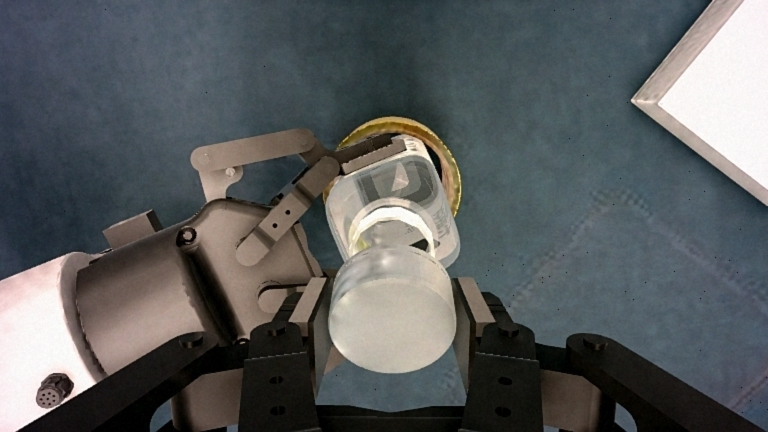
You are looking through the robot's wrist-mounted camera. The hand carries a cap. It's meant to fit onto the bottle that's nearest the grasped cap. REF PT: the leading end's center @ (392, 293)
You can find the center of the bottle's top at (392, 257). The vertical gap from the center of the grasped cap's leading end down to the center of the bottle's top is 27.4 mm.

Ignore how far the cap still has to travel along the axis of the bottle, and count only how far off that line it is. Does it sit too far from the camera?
Yes.

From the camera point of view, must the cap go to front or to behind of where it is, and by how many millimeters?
To front, 2.7 mm

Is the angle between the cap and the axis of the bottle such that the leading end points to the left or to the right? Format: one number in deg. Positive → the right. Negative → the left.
0

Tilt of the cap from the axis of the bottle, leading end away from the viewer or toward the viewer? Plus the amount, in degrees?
toward, 14°

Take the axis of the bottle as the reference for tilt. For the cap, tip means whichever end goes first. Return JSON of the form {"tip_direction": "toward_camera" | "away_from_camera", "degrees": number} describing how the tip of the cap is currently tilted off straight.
{"tip_direction": "toward_camera", "degrees": 14}

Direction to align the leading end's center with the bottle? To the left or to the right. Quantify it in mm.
left, 0.5 mm

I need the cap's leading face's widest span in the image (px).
118 px

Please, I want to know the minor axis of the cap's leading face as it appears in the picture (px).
94 px

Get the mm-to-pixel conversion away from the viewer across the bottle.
2.4

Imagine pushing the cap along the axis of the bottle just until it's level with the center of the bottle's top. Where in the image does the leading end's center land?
(393, 264)

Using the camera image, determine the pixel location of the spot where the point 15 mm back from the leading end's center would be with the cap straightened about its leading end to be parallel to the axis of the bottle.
(391, 313)

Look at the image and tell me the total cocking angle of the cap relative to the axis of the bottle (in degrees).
14°

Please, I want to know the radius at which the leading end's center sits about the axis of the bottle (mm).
2.7 mm
